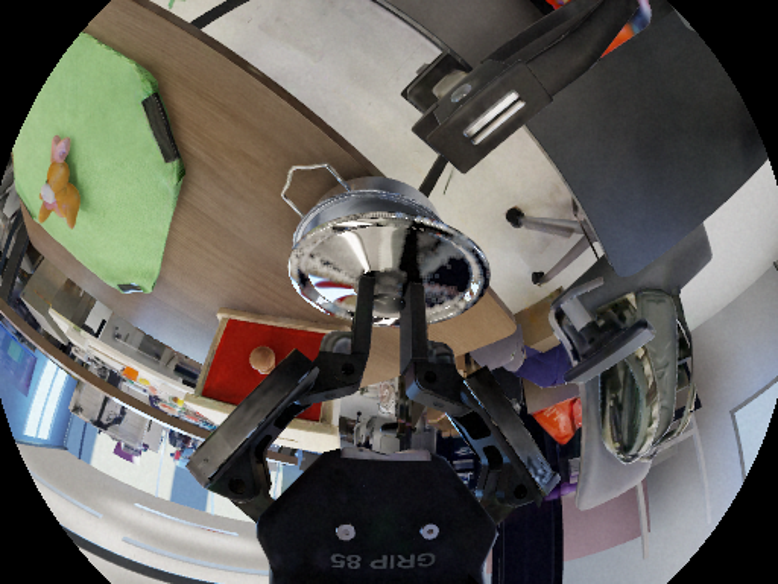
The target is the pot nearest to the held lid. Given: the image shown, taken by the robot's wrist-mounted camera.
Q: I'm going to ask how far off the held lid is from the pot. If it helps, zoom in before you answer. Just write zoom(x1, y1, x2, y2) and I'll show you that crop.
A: zoom(180, 20, 580, 420)
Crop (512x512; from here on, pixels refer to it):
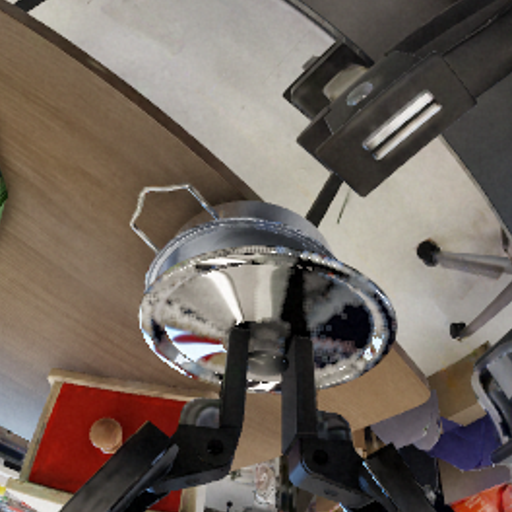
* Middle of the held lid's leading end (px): [267, 335]
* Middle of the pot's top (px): [246, 312]
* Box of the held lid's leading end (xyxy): [156, 257, 378, 382]
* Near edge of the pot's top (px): [252, 218]
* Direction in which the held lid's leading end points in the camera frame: [0.05, -0.87, 0.50]
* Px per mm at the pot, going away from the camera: 1.5
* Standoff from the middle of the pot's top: 26.8 mm
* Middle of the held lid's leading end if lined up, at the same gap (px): [241, 357]
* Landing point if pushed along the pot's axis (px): [269, 290]

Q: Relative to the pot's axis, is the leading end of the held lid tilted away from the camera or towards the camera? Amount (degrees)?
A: Towards, 10.4°

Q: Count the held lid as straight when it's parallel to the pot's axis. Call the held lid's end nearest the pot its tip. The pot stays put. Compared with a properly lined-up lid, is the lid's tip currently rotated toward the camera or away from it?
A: The tip is rotated 10.4° toward the camera.

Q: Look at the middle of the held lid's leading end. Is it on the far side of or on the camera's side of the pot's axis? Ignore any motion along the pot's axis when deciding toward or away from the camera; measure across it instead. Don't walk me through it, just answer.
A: Camera's side

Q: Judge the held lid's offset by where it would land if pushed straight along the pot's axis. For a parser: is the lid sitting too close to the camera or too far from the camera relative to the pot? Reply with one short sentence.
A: It is too close to the camera.

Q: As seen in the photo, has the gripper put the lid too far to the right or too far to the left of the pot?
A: It has put it too far to the right.
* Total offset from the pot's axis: 17.3 mm
